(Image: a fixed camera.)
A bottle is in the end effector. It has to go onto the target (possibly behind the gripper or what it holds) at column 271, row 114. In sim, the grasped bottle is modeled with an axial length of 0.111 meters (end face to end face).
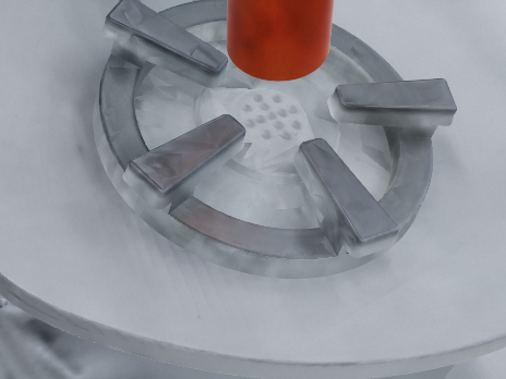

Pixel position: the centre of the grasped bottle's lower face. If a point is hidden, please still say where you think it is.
[277, 47]
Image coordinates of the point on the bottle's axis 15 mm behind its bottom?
[278, 14]
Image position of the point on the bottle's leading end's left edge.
[228, 39]
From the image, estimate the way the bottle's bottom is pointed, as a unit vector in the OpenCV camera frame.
[0.01, 0.65, 0.76]
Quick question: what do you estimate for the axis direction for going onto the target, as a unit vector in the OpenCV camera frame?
[-0.23, 0.60, 0.77]
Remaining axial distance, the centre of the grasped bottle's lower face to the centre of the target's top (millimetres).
39.4 mm
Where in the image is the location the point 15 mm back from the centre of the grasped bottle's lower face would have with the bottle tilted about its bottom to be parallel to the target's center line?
[289, 16]
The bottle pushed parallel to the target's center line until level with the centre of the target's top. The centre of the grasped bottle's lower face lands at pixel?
[250, 123]
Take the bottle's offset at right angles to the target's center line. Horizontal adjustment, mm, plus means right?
6.2 mm
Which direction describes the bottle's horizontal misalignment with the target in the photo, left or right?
Left
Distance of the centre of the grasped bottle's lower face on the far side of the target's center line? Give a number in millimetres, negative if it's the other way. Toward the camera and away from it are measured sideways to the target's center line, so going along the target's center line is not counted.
-8.0
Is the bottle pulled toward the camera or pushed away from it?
pulled
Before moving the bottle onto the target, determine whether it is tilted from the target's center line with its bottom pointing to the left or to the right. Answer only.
right
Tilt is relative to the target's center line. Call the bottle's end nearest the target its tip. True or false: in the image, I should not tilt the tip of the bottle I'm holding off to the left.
False
